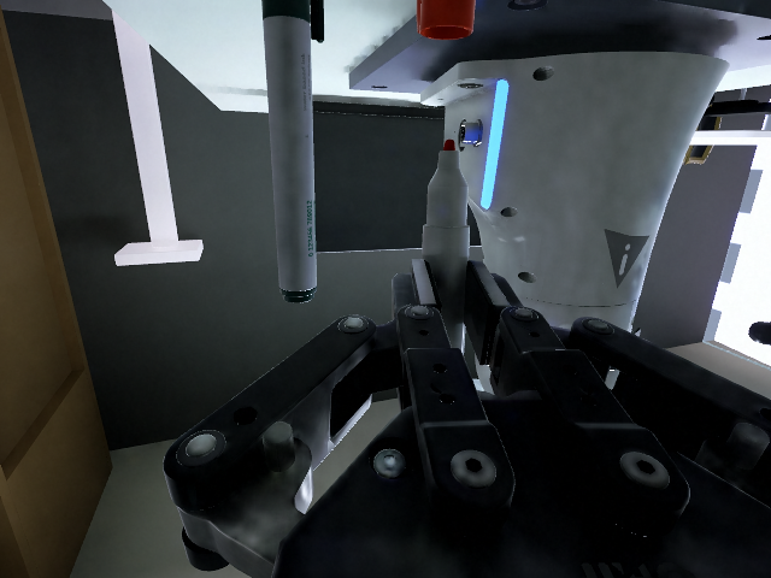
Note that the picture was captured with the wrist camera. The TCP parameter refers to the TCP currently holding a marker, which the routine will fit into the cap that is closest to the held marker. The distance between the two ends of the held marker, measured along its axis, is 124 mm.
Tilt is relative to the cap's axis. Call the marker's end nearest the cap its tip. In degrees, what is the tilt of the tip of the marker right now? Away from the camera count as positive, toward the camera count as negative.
+4.2°

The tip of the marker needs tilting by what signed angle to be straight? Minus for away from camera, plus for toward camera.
+4.2°

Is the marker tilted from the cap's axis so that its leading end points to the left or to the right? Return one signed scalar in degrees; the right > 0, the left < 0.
-1.0

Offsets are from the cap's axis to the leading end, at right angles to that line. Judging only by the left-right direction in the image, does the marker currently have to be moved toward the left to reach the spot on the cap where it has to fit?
Yes

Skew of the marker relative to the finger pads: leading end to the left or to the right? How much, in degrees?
left, 0.5°

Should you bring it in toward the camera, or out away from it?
In toward the camera

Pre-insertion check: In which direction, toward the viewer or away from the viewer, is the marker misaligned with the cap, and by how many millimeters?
Away from the viewer, 4.9 mm

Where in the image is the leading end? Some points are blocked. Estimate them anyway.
(449, 139)

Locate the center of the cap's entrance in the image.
(445, 32)

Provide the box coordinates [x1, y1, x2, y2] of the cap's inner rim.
[422, 25, 469, 38]

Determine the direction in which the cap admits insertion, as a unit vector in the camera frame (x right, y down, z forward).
[0.01, -0.95, -0.31]

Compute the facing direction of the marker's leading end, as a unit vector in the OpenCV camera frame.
[0.01, -0.97, -0.24]

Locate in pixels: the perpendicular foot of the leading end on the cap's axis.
(440, 138)

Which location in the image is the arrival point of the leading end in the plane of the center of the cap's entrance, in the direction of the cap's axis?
(455, 36)
